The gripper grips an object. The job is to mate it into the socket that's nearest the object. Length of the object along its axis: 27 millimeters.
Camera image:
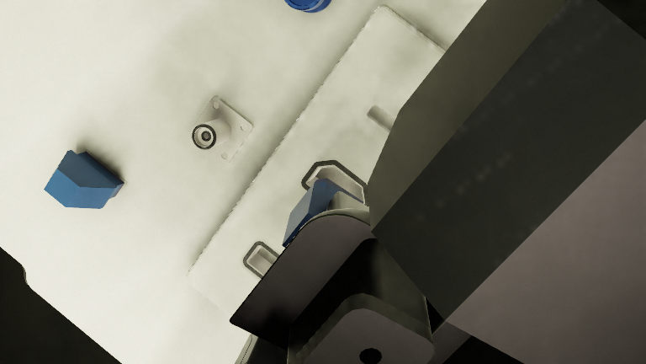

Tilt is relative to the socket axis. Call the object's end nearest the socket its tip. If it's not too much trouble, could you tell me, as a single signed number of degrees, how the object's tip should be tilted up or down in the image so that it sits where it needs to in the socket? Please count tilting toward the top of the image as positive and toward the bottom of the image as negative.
-16°
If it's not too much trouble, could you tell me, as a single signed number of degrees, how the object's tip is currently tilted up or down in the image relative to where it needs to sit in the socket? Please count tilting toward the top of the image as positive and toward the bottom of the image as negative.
+16°
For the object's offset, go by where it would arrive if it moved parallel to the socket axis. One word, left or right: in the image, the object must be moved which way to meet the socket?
left
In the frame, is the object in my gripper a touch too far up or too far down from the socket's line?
up
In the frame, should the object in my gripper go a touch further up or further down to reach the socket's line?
down
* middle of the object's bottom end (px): (337, 199)
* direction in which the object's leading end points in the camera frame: [0.10, -0.46, 0.88]
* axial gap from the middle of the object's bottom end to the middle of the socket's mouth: 31 mm
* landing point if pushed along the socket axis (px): (355, 178)
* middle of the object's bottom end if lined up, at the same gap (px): (318, 211)
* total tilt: 17°
